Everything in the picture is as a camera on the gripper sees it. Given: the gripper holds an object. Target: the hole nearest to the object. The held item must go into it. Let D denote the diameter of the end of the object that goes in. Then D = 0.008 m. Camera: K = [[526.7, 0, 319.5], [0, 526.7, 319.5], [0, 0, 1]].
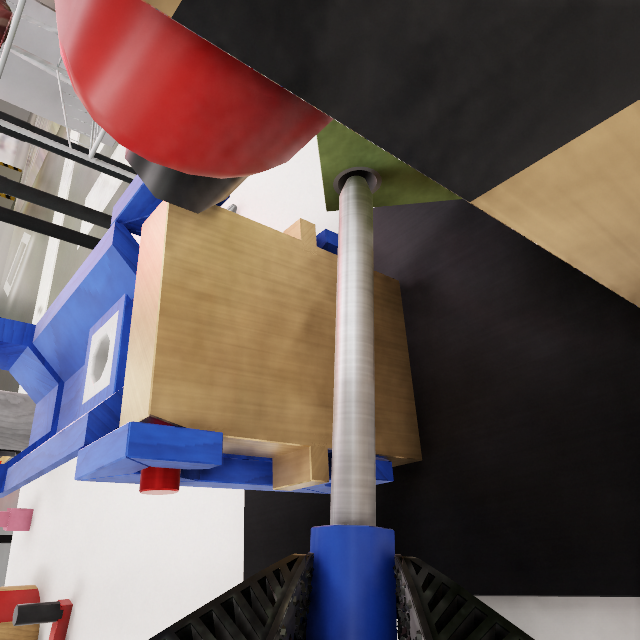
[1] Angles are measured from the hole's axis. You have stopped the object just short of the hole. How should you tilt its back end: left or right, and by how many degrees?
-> Right, 5°
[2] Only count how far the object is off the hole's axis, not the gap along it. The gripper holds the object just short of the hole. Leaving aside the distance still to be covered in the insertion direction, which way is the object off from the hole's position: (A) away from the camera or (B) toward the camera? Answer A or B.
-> B
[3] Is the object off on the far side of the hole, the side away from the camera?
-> No
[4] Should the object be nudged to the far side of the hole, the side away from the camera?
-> Yes
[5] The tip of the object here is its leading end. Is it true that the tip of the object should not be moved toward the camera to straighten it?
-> No
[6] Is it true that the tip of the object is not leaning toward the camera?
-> Yes
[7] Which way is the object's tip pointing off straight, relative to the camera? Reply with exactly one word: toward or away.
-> away
